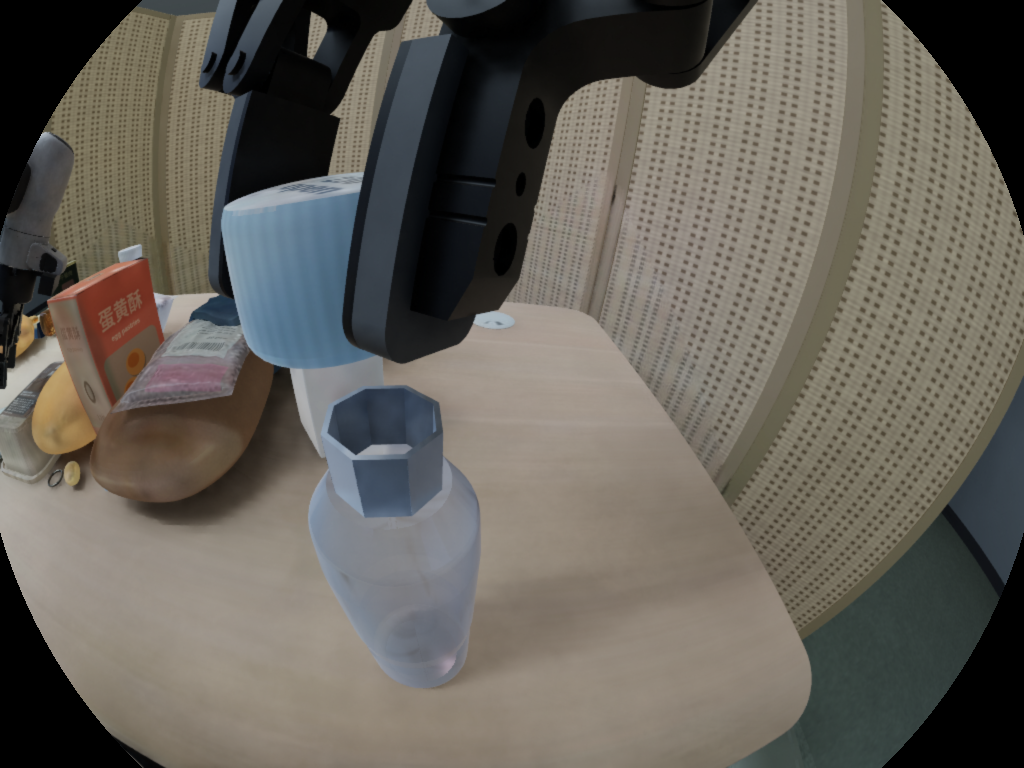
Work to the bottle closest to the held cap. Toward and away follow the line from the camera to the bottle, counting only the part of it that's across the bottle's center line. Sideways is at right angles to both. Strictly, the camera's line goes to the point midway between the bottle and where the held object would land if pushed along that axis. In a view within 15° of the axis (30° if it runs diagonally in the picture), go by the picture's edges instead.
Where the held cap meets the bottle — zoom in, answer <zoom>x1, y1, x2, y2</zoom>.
<zoom>100, 30, 630, 560</zoom>
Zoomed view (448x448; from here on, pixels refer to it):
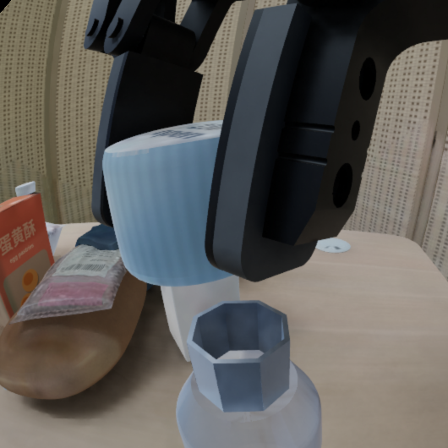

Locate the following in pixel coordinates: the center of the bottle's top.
(238, 327)

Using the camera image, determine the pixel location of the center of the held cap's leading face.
(202, 239)

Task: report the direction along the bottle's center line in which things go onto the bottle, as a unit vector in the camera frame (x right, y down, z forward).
[-0.13, 0.84, 0.52]

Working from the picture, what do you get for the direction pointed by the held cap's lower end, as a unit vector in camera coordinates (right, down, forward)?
[-0.08, 0.78, 0.61]

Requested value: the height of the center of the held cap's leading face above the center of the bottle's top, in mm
26.8

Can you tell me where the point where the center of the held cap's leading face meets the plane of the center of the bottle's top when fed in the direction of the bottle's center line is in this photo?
(213, 341)

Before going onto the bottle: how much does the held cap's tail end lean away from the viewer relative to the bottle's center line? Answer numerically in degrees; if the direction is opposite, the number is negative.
-5

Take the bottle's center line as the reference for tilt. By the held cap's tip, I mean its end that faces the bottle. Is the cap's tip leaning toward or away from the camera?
It's leaning away from the camera.

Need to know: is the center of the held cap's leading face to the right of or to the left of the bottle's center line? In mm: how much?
6.8 mm left

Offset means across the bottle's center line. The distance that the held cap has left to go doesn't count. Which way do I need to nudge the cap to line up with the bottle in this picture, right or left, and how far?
Right, 6.8 mm

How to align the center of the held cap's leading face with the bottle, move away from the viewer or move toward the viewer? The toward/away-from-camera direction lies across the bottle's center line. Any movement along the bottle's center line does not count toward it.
away

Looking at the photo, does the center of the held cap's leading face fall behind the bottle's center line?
no

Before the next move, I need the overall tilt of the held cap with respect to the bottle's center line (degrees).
7
